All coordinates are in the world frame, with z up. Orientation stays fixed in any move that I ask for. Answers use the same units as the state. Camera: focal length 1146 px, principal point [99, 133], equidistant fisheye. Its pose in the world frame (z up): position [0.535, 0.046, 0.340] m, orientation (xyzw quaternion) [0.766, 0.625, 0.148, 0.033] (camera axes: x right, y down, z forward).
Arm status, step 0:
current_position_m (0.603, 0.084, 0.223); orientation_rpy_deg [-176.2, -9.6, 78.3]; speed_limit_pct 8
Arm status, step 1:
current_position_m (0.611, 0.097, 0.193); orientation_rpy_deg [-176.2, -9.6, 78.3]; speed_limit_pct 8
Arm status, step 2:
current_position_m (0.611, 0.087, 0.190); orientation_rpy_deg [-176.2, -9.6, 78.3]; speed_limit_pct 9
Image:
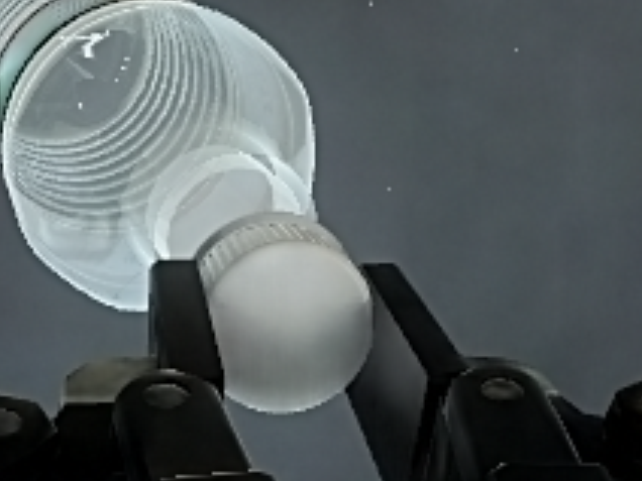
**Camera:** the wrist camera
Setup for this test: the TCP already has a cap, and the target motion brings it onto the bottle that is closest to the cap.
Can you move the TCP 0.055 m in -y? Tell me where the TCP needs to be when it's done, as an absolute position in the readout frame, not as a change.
(0.611, 0.032, 0.190)

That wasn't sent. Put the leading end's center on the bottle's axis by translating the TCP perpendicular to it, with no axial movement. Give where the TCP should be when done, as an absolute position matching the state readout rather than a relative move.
(0.603, 0.085, 0.190)
